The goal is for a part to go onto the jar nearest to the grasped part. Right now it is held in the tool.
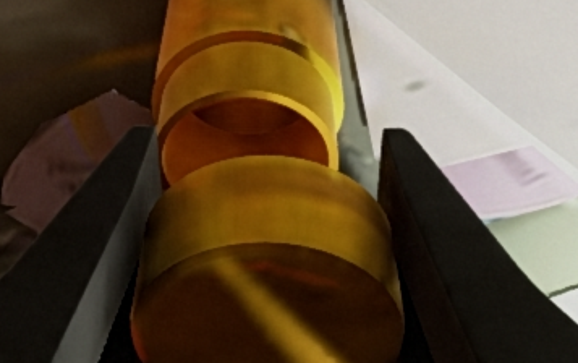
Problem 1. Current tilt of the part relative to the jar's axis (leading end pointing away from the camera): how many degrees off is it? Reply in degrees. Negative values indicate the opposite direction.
-1
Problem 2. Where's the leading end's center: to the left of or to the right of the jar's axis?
right
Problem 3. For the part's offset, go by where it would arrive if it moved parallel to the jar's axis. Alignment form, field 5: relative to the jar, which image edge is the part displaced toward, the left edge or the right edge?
Right edge
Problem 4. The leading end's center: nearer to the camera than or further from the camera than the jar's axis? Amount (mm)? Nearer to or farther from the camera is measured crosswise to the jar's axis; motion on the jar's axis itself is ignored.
nearer, 2 mm
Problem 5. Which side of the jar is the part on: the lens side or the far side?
the lens side
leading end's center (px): (267, 247)
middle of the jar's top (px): (245, 162)
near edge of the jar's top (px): (246, 88)
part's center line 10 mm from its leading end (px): (266, 328)
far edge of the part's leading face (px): (265, 327)
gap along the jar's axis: 15 mm
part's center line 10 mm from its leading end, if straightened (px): (267, 328)
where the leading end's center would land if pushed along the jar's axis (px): (267, 148)
